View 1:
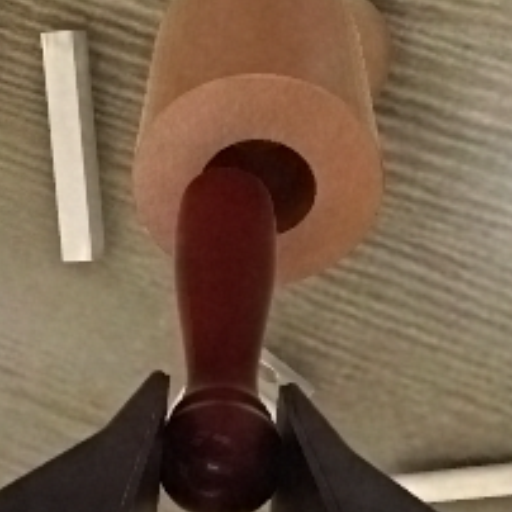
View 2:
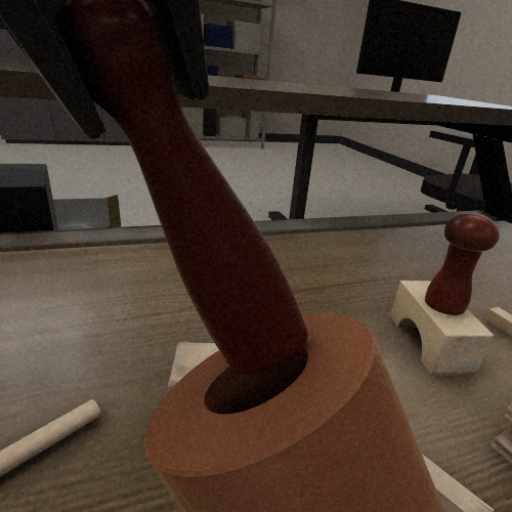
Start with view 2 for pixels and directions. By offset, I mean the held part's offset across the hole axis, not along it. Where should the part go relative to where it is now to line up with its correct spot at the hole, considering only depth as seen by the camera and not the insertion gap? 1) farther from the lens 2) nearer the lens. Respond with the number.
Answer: 2
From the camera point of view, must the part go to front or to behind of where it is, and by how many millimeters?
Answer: To front, 3.9 mm
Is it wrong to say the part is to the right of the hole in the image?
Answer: No
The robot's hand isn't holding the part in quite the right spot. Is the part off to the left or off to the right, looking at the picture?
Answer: It's off to the right.
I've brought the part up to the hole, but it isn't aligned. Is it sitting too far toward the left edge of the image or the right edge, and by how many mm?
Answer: The right edge, 4.9 mm
